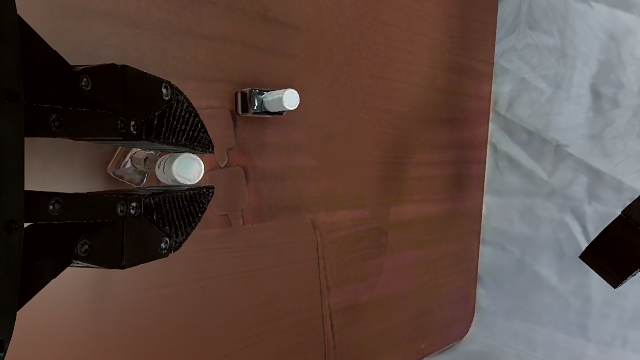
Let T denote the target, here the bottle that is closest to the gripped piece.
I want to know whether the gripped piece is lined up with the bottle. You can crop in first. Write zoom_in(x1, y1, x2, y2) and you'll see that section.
zoom_in(110, 130, 210, 230)
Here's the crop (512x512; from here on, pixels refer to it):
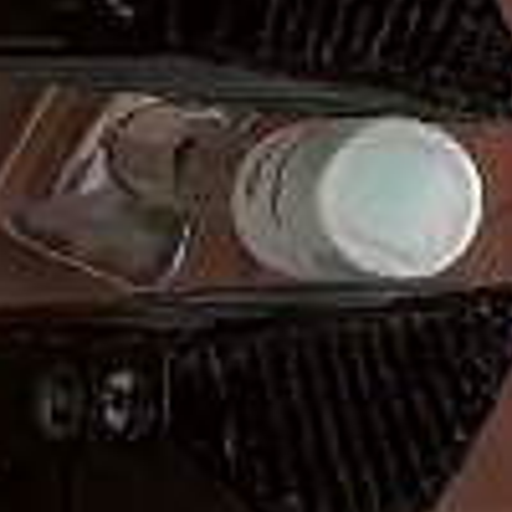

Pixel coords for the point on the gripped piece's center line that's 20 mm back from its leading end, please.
[369, 200]

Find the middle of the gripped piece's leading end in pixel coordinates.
[312, 201]

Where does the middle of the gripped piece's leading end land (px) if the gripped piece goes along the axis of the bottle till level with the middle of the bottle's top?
[229, 179]

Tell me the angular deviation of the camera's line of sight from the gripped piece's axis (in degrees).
14.8

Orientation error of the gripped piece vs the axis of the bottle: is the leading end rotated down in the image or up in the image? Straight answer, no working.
down

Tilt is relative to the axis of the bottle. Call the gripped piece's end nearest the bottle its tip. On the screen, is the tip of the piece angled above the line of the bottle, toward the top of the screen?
No

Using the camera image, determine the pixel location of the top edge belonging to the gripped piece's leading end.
[306, 125]

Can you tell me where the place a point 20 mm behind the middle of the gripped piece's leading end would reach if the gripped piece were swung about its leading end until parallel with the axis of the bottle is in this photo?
[371, 218]

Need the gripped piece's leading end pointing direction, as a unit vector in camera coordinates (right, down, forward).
[-0.60, -0.02, 0.80]

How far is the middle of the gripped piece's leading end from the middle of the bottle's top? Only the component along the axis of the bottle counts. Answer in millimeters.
Unclear from nearly end-on: roughly 14 to 39 mm. A look from the side would settle it.

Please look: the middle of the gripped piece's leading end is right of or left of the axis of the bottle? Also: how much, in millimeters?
1.9 mm right

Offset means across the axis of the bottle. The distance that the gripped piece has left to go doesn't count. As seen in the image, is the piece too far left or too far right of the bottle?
Too far right

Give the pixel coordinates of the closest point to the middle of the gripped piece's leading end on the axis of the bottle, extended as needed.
[293, 186]
